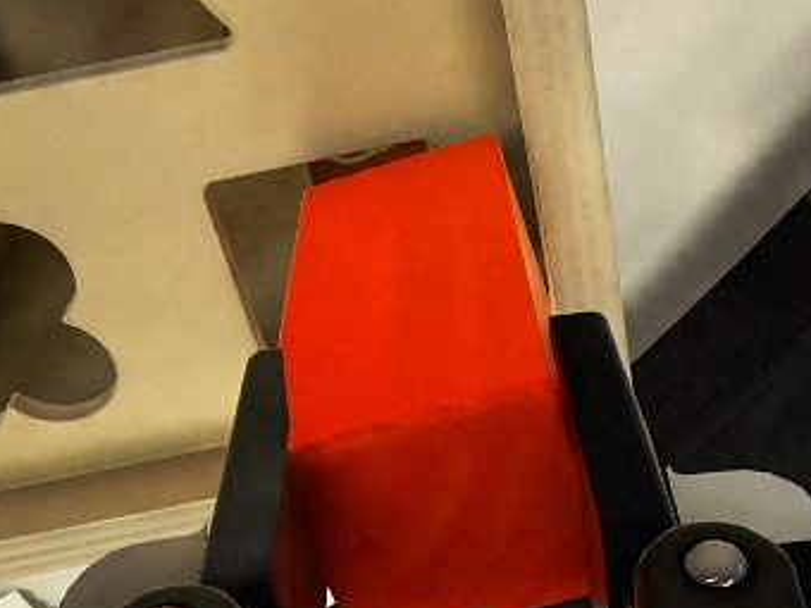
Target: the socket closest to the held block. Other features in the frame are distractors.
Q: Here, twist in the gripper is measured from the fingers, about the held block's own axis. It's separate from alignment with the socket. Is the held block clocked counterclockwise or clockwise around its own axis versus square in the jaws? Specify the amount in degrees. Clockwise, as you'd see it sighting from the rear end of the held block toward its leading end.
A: Counterclockwise, 11°
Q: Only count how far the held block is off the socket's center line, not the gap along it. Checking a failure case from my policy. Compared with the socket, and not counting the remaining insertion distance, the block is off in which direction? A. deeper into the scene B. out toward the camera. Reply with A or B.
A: B
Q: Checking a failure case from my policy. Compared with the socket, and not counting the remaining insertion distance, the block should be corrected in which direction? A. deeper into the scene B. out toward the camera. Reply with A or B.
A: A
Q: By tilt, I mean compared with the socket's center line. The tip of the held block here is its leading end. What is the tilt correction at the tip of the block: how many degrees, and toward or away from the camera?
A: 4° toward the camera
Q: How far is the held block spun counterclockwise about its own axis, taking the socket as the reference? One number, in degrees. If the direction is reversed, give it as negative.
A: 7
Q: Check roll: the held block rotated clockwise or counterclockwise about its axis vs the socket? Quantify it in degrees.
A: Counterclockwise, 7°
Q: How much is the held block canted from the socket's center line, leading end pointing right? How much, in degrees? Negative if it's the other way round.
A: 1
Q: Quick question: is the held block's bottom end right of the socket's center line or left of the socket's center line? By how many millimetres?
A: Right, 13 mm
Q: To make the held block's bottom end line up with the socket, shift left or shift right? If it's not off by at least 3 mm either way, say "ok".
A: Left
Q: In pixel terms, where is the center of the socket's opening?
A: [343, 259]
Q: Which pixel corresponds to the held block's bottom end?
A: [428, 242]
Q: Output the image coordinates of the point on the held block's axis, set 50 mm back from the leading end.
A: [446, 462]
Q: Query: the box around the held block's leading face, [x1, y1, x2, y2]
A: [301, 126, 547, 347]
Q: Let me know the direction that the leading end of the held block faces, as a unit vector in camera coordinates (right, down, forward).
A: [-0.05, -0.49, 0.87]
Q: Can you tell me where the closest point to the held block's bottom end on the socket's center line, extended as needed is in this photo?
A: [343, 280]
